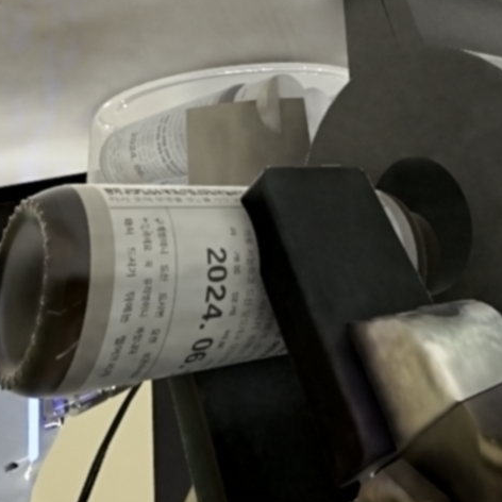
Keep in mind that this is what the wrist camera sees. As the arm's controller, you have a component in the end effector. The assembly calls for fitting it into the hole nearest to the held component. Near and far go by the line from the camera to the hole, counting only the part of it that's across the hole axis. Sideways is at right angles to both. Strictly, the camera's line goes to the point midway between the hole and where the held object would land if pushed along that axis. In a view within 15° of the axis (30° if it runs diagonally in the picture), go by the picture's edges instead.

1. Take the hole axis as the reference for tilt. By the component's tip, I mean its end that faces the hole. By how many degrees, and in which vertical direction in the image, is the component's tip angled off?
4° down
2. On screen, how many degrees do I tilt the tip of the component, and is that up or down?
4°, up
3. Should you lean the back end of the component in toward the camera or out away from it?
toward
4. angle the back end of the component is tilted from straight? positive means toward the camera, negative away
-3°
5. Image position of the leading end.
x=408, y=256
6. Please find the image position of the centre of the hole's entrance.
x=417, y=223
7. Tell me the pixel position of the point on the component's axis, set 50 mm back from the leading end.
x=168, y=275
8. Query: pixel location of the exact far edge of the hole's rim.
x=370, y=232
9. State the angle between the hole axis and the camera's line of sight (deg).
39 degrees
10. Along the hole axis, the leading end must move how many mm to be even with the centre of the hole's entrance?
3 mm
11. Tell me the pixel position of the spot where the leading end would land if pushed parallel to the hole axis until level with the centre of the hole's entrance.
x=419, y=254
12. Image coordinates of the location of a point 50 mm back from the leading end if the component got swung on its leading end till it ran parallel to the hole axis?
x=178, y=299
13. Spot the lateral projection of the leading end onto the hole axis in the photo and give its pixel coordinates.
x=406, y=225
